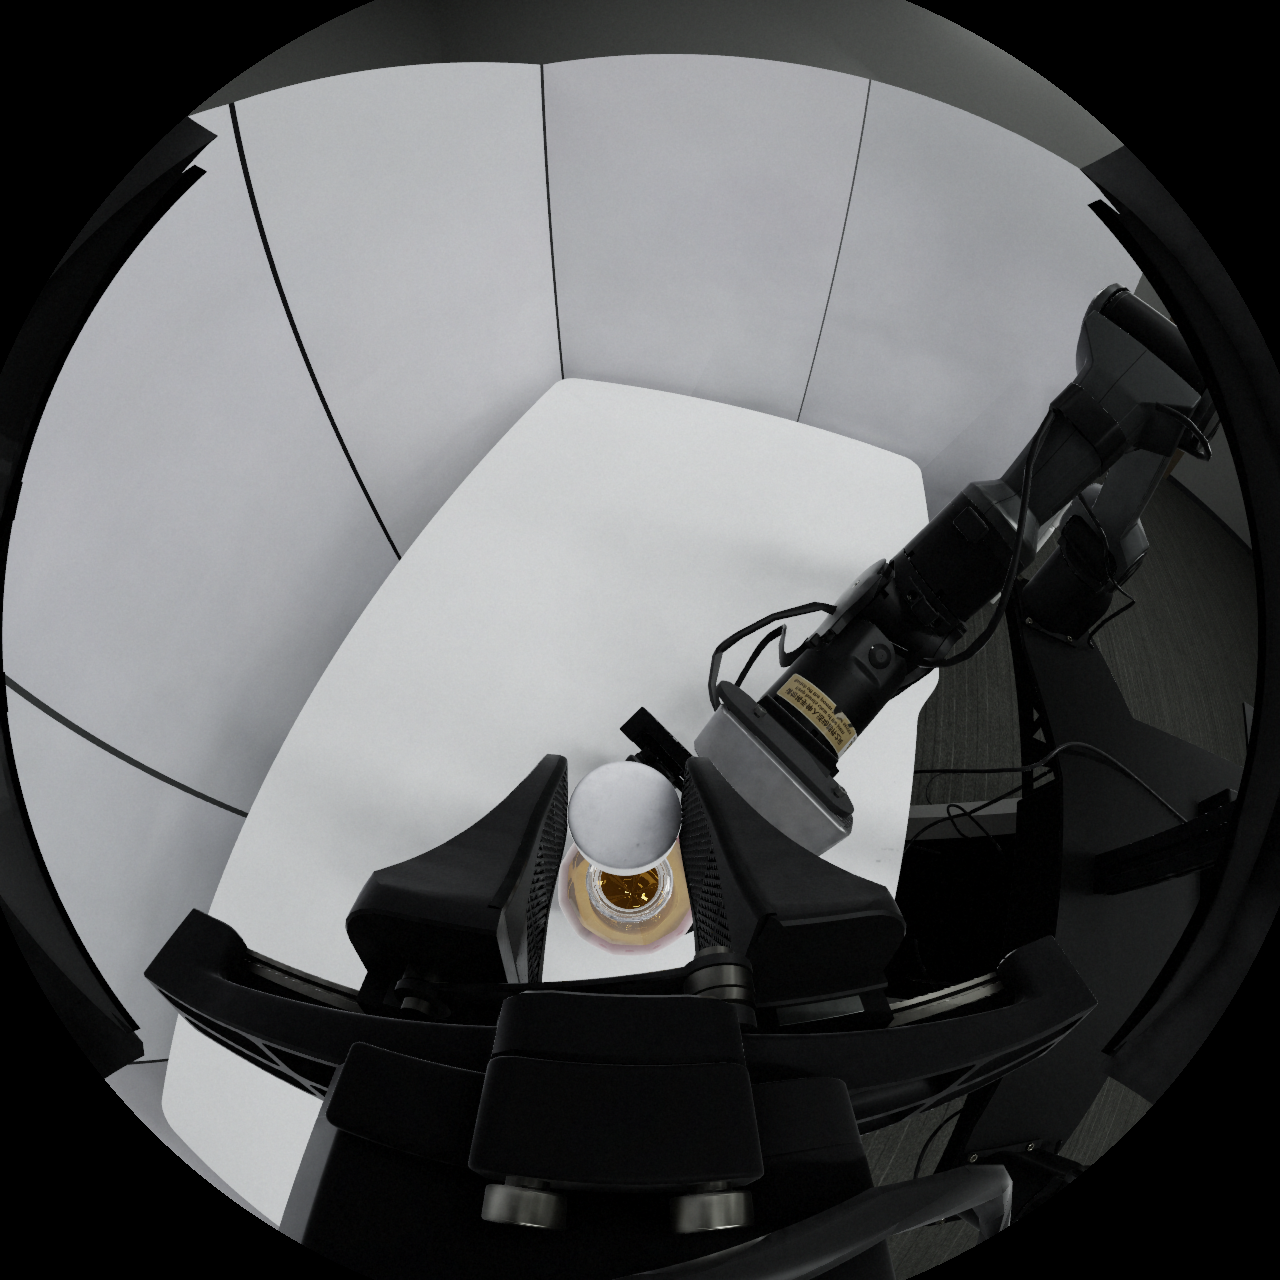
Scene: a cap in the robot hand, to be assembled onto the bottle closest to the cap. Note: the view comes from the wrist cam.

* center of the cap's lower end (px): (624, 824)
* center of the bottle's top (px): (628, 879)
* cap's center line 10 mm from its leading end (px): (624, 814)
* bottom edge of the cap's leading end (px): (624, 875)
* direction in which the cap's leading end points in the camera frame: [-0.02, 0.60, 0.80]
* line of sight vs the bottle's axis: 3°
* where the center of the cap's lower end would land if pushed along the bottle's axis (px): (626, 834)
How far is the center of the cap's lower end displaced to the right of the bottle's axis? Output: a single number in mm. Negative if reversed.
-1
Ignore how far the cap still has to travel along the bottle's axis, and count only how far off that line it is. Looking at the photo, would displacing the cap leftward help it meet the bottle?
No
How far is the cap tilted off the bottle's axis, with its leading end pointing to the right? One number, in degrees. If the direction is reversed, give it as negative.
-1
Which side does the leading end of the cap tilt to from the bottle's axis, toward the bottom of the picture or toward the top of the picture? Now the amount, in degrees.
5° down
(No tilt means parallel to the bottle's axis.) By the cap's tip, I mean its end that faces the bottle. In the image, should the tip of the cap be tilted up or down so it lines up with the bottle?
up
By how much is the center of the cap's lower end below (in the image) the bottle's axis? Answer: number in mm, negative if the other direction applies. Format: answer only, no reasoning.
-15
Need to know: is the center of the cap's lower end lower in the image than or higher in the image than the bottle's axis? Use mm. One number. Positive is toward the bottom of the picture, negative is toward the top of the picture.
-15
